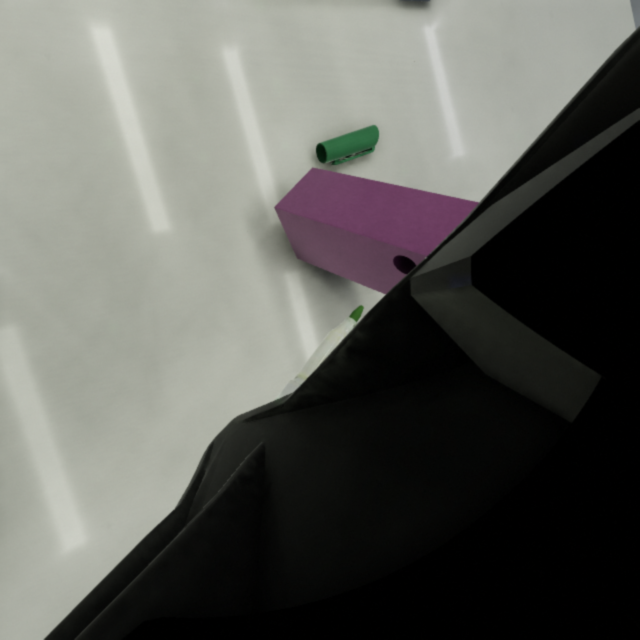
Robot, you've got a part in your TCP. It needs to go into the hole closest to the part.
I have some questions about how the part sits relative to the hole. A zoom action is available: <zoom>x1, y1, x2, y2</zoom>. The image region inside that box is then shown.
<zoom>260, 190, 480, 410</zoom>
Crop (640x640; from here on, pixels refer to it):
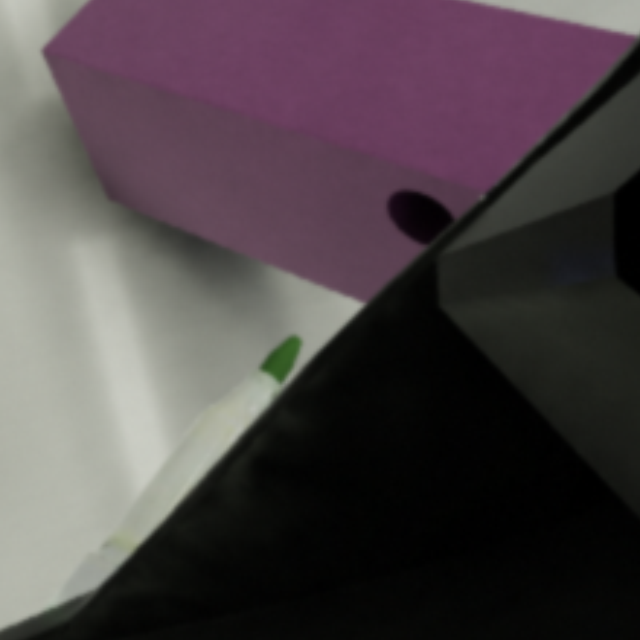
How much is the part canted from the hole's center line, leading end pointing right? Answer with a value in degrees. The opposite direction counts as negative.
0
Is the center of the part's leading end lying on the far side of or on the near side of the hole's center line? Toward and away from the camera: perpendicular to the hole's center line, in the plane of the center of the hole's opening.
Near side
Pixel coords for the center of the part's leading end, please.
x=297, y=338
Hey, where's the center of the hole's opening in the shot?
x=421, y=219
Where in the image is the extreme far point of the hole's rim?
x=408, y=236
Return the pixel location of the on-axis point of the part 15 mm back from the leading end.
x=230, y=431
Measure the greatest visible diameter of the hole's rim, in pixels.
78 px
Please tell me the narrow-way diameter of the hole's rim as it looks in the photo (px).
45 px
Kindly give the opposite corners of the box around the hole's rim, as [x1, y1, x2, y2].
[387, 190, 458, 247]
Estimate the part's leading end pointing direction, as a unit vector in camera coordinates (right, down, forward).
[0.56, -0.73, 0.38]
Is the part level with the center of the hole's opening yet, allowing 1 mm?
No
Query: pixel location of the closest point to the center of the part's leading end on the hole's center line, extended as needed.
x=314, y=371
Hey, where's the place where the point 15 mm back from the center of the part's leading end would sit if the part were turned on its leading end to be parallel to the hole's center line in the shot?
x=228, y=433
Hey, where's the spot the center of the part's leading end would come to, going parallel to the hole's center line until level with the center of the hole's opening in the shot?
x=410, y=182
